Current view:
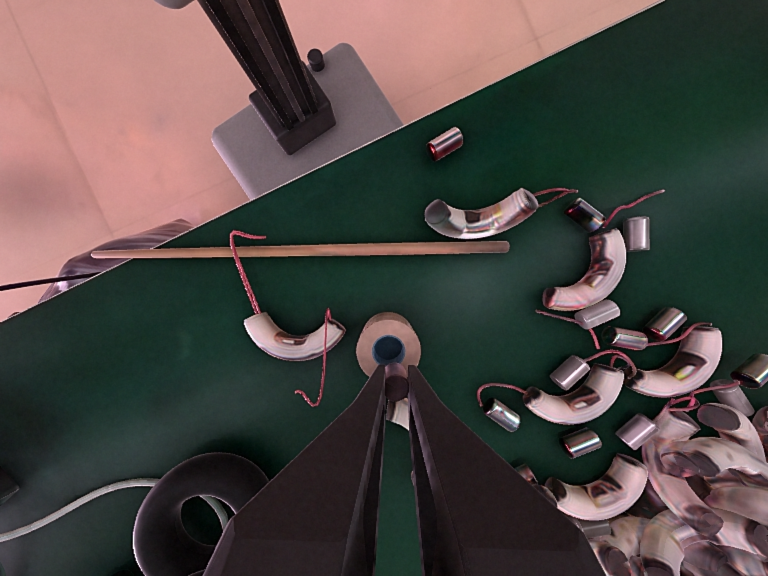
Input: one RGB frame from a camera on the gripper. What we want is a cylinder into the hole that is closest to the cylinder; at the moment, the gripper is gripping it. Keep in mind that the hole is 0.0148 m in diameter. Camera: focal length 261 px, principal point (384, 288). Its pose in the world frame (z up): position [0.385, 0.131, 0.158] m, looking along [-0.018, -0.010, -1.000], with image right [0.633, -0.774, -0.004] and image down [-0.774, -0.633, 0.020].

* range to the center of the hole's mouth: 13.1 cm
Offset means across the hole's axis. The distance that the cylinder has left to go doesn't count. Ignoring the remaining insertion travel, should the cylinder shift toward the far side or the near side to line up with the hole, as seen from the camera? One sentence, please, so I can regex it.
It should shift toward the near side.
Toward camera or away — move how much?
9.4 mm toward the camera.
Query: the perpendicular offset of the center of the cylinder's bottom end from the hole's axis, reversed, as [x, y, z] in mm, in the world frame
[5.4, 7.9, 0.0]
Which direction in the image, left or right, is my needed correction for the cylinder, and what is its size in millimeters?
Left, 1.9 mm
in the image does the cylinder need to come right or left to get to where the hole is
left
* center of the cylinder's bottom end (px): (394, 373)
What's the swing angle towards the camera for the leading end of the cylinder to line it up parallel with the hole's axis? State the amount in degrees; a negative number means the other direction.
2
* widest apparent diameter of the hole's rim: 31 px
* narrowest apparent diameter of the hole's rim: 30 px
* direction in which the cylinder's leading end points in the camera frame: [0.01, 0.01, 1.00]
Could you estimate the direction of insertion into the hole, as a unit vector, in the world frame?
[0.00, 0.00, -1.00]
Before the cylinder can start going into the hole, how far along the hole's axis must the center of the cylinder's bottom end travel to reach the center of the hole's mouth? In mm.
Unclear from nearly end-on: probably 0 to 10 mm. A look from the side would settle it.
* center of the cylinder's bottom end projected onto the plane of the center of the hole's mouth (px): (394, 370)
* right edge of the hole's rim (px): (403, 350)
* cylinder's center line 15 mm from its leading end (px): (395, 385)
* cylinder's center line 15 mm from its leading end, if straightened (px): (395, 385)
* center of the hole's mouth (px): (388, 351)
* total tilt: 2°
